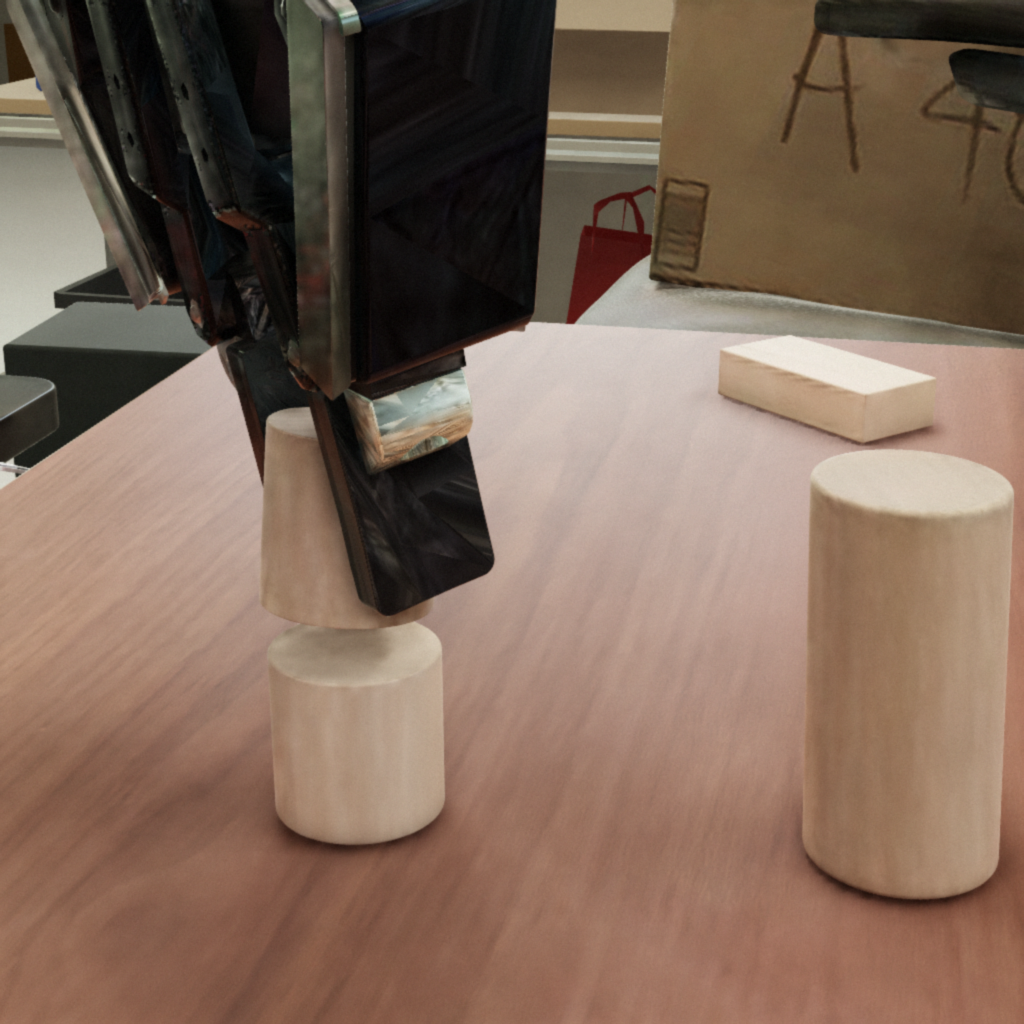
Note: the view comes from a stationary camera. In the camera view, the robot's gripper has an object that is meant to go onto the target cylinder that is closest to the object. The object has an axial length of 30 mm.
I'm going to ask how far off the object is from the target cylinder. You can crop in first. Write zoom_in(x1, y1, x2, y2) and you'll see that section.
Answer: zoom_in(100, 550, 480, 930)
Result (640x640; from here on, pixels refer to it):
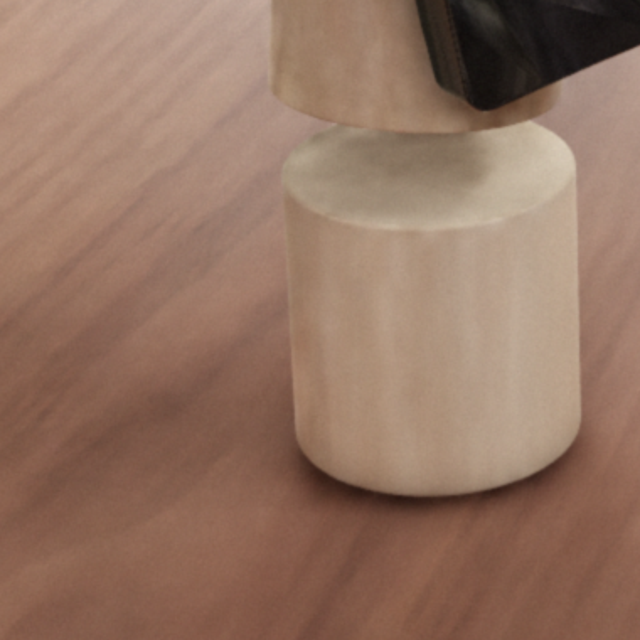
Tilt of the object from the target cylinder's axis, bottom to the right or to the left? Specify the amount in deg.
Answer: left, 4 degrees
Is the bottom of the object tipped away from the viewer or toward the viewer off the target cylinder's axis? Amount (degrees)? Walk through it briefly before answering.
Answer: If it were straight, the object would be seen about 67° from end-on
It's seen about 72° from end-on
Its rear end leans 72 - 67 = 5° away from the viewer, so its bottom points toward the viewer
Answer: toward, 5 degrees
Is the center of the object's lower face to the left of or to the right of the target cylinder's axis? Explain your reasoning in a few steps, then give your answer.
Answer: Bottom at [415, 87], target cylinder at [429, 162]
Gap along the axis ≈ 8.6 mm
Pushed straight on, it lands at [418, 168]
Its miss has a component of 11.3 px to the left
Scale that way ≈ 10.24 px/mm
Offset = 11.3 / 10.24 = 1.1 mm
Answer: left
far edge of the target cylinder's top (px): [426, 104]
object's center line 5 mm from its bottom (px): [417, 37]
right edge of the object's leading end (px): [563, 91]
